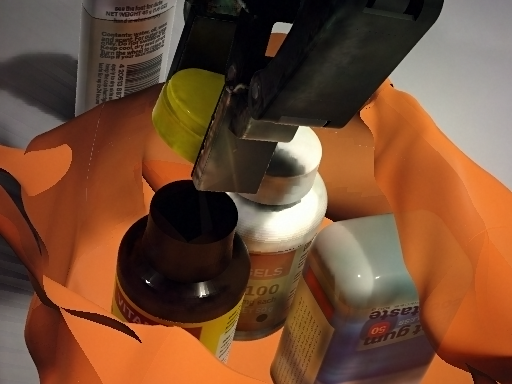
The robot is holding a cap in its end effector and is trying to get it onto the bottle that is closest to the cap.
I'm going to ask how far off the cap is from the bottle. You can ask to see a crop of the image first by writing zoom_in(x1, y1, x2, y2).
zoom_in(40, 10, 320, 290)
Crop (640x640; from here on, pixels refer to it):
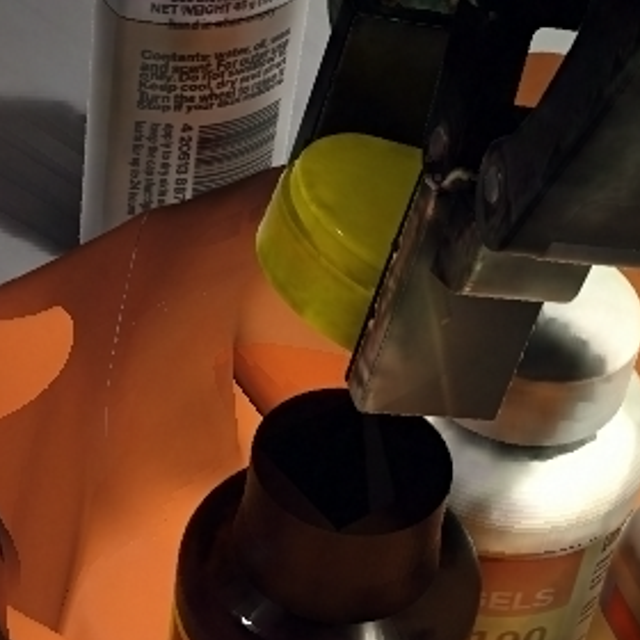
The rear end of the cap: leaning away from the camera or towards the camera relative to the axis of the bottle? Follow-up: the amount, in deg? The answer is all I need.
11.9° away
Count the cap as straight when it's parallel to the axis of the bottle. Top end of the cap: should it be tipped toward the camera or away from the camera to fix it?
toward
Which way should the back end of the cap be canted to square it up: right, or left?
It should be canted left.
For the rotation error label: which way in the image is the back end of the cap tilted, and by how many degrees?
Right, 15.6°
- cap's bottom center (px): [382, 290]
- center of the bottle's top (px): [352, 459]
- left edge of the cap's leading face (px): [256, 232]
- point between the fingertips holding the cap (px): [378, 312]
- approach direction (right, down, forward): [-0.17, 0.70, 0.70]
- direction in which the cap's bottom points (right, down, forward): [-0.45, 0.74, 0.50]
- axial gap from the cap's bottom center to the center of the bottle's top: 35.2 mm
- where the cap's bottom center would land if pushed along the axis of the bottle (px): [350, 456]
